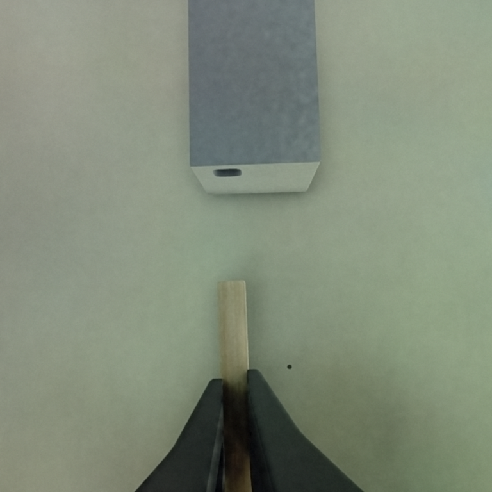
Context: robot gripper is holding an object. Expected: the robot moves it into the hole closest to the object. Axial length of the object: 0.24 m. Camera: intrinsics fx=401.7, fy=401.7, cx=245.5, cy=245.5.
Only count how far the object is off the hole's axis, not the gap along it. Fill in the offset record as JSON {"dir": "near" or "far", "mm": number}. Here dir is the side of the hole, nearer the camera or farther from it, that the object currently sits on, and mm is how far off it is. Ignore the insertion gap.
{"dir": "near", "mm": 2}
